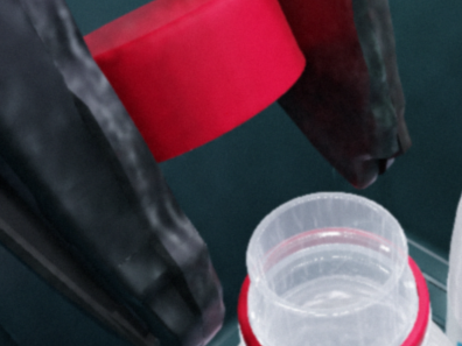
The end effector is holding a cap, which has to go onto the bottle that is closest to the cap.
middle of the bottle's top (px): [326, 248]
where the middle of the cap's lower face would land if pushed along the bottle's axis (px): [228, 241]
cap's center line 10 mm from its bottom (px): [159, 40]
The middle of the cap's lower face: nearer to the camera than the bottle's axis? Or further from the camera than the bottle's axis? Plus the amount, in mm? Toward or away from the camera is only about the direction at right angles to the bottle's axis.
5.2 mm further
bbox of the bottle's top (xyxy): [246, 190, 408, 317]
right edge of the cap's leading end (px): [305, 59]
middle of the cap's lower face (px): [195, 109]
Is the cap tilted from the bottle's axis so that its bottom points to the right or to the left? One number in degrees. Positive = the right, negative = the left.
14
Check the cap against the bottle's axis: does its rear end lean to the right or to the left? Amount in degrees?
14° left
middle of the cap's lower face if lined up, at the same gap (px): [310, 113]
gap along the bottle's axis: 26.6 mm
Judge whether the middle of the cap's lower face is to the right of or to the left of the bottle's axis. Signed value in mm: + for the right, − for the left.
-14.6
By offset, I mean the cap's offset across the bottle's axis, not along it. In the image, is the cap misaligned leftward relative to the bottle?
Yes
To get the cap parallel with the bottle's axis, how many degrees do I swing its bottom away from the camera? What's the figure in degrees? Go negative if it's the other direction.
21
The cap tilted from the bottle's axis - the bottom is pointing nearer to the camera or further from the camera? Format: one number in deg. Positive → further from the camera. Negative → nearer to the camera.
-21
